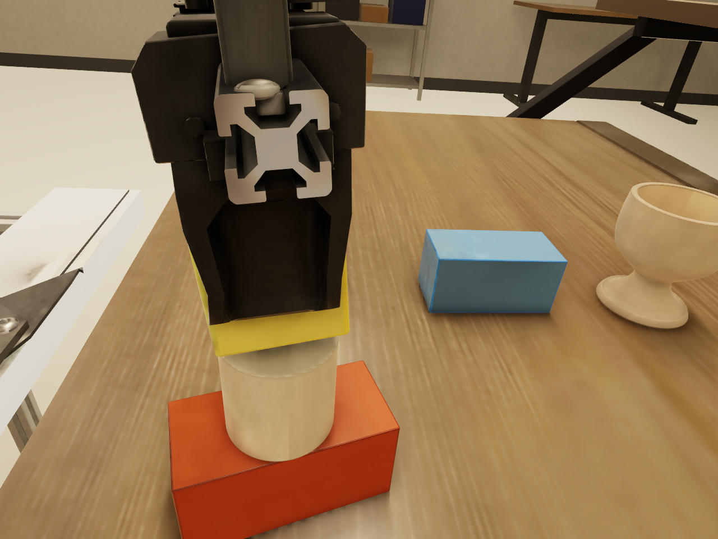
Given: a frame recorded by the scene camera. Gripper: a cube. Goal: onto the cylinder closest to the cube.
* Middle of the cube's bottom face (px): (278, 307)
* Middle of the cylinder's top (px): (278, 333)
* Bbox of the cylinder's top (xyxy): [216, 298, 338, 376]
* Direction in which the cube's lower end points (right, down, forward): [0.03, 0.84, 0.54]
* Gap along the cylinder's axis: 7.5 mm
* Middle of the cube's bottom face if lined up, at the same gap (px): (278, 309)
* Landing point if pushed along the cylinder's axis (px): (278, 331)
